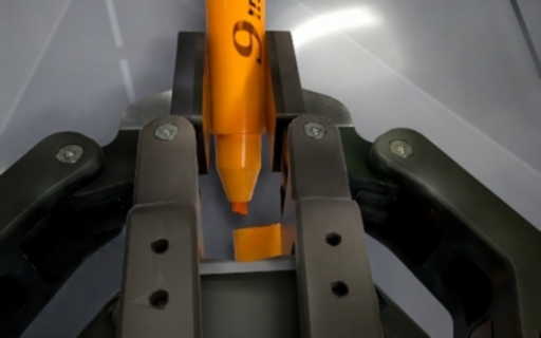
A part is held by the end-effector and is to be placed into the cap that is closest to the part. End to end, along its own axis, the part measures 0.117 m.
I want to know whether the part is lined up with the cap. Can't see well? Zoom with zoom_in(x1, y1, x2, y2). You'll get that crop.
zoom_in(180, 120, 320, 260)
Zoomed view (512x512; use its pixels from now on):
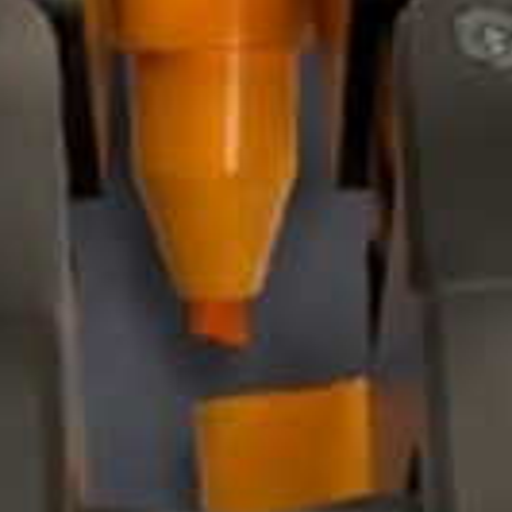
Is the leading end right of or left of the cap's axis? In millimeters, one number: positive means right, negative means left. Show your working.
Leading end at (224, 351), cap at (285, 391)
Gap along the axis ≈ 4.2 mm
Pushed straight in, it lands at (230, 399)
Its miss has a component of 55.4 px left
Scale that way ≈ 11.58 px/mm
Offset = 55.4 / 11.58 = 4.8 mm
=> -4.8
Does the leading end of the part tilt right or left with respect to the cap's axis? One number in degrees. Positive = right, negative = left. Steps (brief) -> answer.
Leading end at (224, 351)
20 mm back along its center line: (219, 119)
If it were straight, that would be at (193, 123)
The difference has a component of 26.8 px right
At about 11.55 px/mm, that's 26.8 / 11.55 = 2.3 mm
Its tail end leans asin(2.3 / 20) = 7° that way, so its leading end points left
=> -7
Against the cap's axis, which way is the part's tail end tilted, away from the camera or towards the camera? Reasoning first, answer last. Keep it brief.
If it were straight, the part would be seen about 90° from end-on
It's seen about 77° from end-on
Its tail end leans 90 - 77 = 13° towards the camera, so its leading end points away from the camera
=> Towards
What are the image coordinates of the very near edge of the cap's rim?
(287, 393)
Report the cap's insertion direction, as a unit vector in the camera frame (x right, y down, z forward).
[0.14, 0.98, -0.10]
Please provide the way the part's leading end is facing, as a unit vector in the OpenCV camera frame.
[0.01, 0.99, 0.11]
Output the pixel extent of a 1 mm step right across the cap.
11.6
